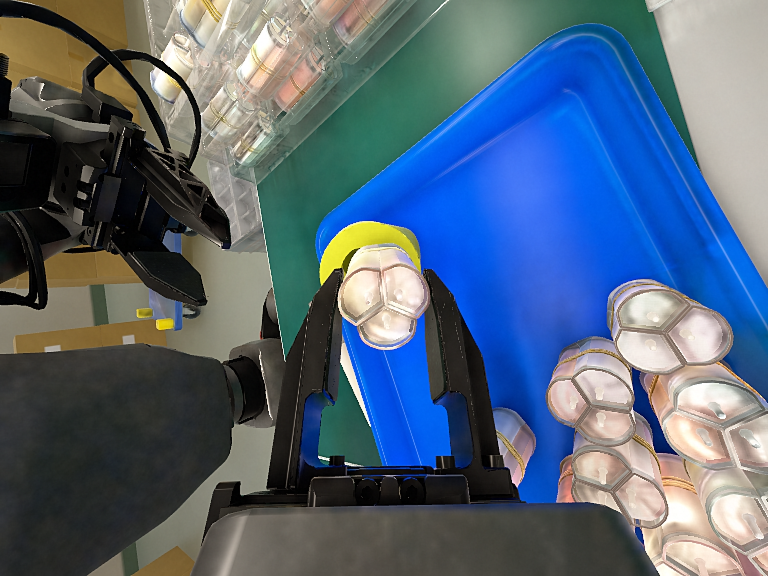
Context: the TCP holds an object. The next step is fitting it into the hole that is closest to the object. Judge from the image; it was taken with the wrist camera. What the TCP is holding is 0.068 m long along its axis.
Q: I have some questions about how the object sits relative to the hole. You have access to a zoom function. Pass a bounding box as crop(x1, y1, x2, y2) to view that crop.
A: crop(300, 180, 430, 310)
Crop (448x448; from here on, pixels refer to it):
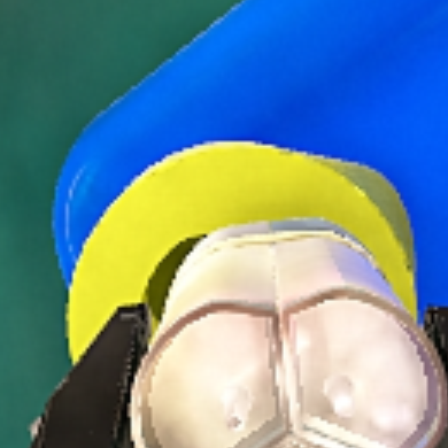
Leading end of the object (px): [280, 324]
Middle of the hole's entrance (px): [245, 326]
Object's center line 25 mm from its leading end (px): [284, 356]
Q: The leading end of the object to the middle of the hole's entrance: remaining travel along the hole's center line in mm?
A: Unclear when looking along the axis: about 3 to 23 mm. A look from the side would help.
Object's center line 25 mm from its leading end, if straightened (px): [295, 357]
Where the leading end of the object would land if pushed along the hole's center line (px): [272, 306]
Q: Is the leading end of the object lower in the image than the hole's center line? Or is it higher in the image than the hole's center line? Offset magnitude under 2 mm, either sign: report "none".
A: Higher
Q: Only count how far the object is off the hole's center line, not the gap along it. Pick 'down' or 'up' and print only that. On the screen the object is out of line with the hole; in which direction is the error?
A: up
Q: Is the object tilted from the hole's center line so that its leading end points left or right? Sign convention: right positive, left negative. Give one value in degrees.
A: +4
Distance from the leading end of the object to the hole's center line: 6 mm
